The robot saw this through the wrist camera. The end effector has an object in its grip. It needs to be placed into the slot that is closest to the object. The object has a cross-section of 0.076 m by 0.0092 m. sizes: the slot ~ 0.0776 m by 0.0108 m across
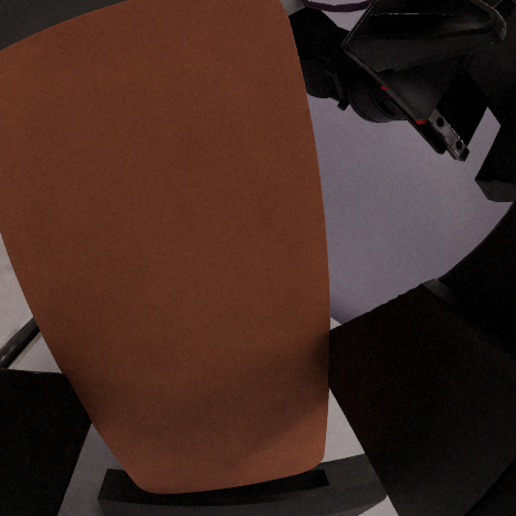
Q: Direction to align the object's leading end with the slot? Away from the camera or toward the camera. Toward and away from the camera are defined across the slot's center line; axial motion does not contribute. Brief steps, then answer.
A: Leading end at (231, 478), slot at (241, 487)
Gap along the axis ≈ 8.3 mm
Pushed straight in, it lands at (231, 489)
Its miss has a component of 2.0 px toward the camera
Scale that way ≈ 1.71 px/mm
Offset = 2.0 / 1.71 = 1.2 mm
=> away

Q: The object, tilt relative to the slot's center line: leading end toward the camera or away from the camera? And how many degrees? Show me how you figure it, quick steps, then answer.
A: Leading end at (231, 478)
50 mm back along its center line: (207, 406)
If it were straight, that would be at (233, 389)
The difference has a component of 14.9 px toward the camera
At about 1.86 px/mm, that's 14.9 / 1.86 = 8.0 mm
Its back end leans asin(8.0 / 50) = 9° that way, so its leading end points away from the camera
=> 9 deg away

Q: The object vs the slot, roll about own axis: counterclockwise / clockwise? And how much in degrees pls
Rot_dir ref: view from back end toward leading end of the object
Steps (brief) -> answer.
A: Across its leading end, its midline runs from (156, 486) to (308, 462)
Matched to the slot, that would run from (156, 485) to (309, 463)
So it's rolled about 1° counterclockwise
=> 1 deg counterclockwise

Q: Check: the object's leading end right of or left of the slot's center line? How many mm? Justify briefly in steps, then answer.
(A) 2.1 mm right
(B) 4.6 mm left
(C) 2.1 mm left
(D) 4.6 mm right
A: Leading end at (231, 478), slot at (241, 487)
Gap along the axis ≈ 8.3 mm
Pushed straight in, it lands at (231, 489)
Its miss has a component of 10.5 px left
Scale that way ≈ 2.3 px/mm
Offset = 10.5 / 2.3 = 4.6 mm
=> B

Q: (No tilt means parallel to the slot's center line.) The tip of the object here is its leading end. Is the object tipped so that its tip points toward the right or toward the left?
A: Its tip points toward the right.

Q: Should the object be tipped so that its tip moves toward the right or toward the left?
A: Its tip should move toward the left.
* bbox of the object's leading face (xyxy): [155, 454, 311, 494]
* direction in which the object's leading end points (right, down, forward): [0.20, 0.92, 0.33]
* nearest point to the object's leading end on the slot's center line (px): (242, 477)
